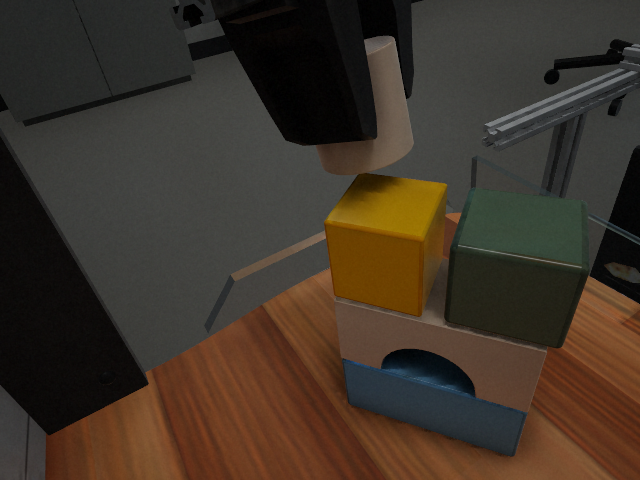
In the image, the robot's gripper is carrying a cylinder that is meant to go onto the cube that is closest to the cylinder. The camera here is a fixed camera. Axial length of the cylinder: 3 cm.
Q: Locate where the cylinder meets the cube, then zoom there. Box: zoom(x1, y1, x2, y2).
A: zoom(260, 10, 540, 290)
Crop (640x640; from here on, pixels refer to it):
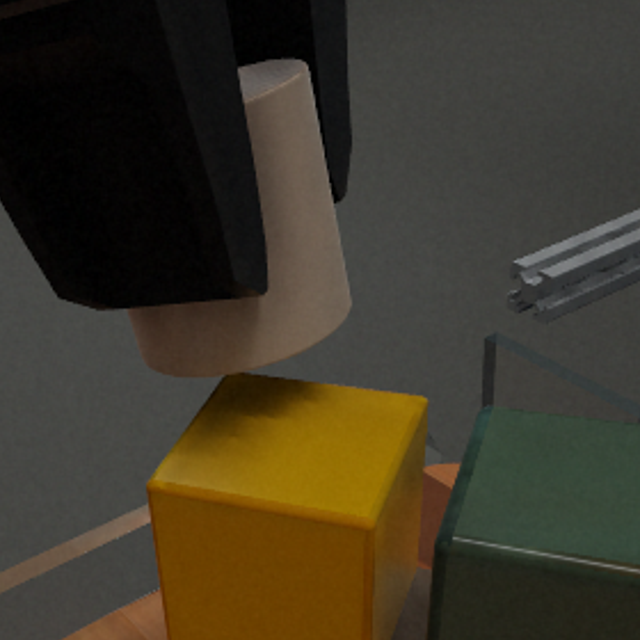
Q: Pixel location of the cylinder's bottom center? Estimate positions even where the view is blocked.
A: (244, 328)
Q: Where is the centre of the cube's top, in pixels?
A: (291, 435)
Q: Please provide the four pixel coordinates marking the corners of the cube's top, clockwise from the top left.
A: (226, 367), (431, 392), (374, 522), (141, 481)
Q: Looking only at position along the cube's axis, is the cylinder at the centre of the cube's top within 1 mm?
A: no
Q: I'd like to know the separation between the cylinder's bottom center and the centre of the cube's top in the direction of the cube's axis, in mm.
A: 6.4
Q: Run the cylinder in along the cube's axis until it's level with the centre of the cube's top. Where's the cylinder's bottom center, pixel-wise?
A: (246, 370)
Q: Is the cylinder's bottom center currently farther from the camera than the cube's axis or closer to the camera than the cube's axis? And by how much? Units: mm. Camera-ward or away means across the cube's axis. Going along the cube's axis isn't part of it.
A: 17.1 mm farther
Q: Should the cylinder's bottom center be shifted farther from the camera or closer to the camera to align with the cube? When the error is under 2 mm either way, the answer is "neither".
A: closer
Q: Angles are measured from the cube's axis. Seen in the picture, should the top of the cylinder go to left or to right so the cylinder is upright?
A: right
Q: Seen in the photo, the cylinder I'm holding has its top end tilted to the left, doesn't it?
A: Yes
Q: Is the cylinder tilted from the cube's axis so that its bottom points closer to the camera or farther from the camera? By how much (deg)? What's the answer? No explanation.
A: 4.6° closer
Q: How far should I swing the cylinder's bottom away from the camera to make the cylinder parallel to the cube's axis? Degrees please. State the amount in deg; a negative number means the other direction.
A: 4.6
